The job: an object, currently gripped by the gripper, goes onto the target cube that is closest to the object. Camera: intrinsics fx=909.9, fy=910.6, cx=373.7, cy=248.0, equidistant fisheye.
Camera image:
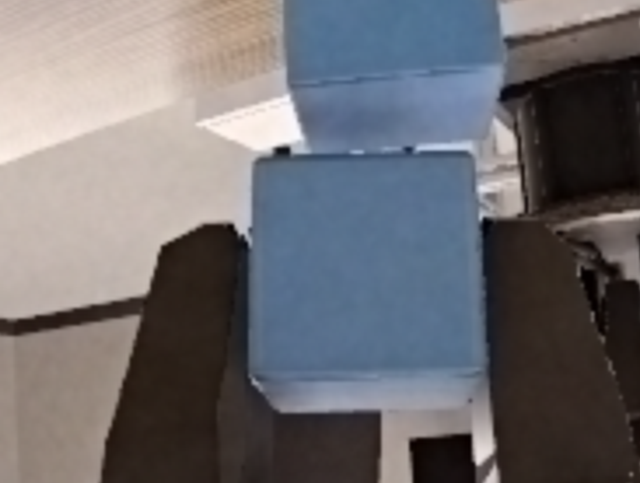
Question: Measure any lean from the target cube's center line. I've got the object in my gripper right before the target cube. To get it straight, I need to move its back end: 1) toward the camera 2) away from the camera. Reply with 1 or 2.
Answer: 2
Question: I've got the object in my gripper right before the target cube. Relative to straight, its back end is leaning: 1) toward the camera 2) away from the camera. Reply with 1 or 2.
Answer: 1
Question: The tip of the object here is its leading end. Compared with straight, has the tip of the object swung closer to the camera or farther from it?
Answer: farther
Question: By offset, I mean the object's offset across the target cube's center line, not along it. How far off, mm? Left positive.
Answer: 6 mm
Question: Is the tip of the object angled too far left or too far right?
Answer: Too far right
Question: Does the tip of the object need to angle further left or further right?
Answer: Further left
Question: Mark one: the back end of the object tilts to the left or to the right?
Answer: left
